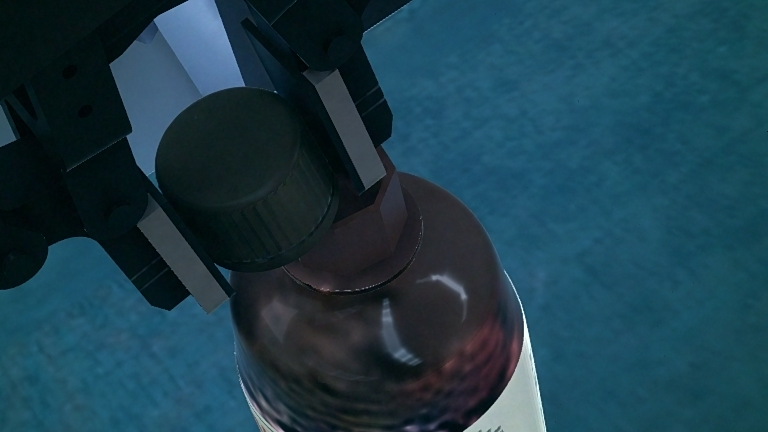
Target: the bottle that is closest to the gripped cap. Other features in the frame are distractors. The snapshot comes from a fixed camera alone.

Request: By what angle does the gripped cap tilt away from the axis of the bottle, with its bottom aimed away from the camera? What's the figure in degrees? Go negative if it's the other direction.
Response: -3

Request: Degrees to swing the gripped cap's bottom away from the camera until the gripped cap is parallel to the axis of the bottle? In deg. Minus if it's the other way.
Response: 3

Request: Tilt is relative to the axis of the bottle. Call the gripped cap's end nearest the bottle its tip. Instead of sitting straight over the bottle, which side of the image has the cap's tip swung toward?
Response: Right

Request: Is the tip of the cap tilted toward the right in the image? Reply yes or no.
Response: yes

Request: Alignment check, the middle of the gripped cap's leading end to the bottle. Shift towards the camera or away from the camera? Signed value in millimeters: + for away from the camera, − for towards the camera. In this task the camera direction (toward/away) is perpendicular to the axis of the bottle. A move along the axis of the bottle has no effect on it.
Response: 4.9

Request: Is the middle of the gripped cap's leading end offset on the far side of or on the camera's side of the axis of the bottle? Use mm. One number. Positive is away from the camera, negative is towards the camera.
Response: -4.9
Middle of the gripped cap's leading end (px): (264, 206)
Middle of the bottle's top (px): (331, 176)
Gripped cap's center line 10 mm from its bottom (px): (245, 176)
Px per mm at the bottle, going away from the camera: 4.1
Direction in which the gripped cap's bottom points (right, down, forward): [0.30, 0.55, 0.78]
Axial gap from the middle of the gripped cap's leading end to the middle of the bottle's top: 4.4 mm
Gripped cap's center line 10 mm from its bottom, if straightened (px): (252, 175)
